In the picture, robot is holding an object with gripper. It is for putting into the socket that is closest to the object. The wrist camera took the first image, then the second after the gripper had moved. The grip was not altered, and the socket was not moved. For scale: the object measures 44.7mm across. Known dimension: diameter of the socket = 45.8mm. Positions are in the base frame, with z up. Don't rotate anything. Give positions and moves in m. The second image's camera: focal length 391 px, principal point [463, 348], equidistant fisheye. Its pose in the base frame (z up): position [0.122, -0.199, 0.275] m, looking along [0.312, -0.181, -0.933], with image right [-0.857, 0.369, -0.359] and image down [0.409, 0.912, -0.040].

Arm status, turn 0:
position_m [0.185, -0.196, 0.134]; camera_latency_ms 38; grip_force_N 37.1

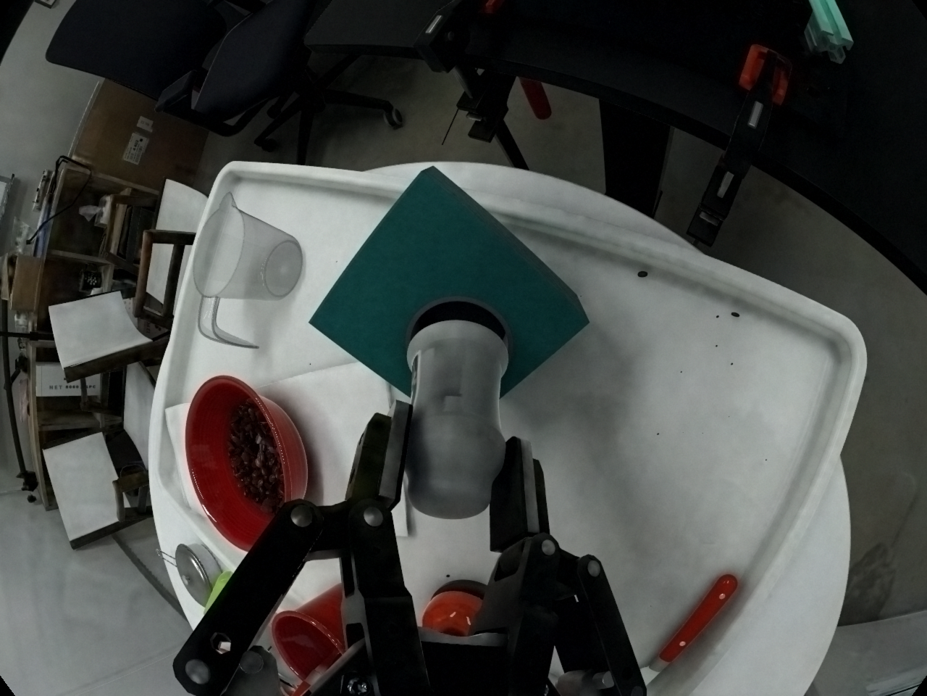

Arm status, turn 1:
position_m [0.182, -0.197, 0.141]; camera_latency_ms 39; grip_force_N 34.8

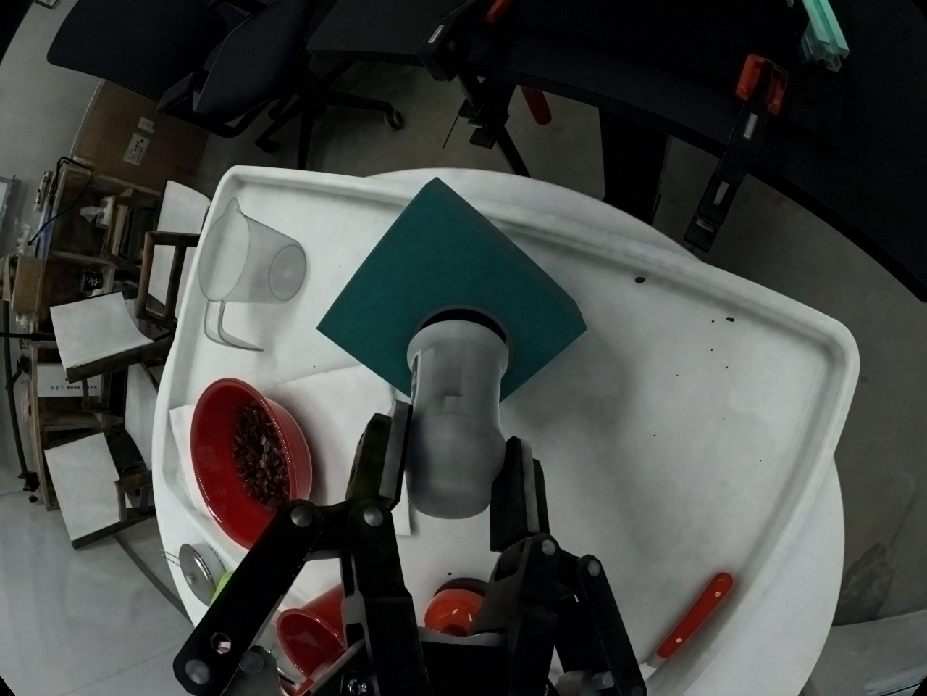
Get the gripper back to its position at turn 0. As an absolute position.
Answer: [0.185, -0.196, 0.134]
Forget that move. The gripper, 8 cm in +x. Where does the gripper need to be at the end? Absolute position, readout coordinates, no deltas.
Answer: [0.262, -0.197, 0.141]
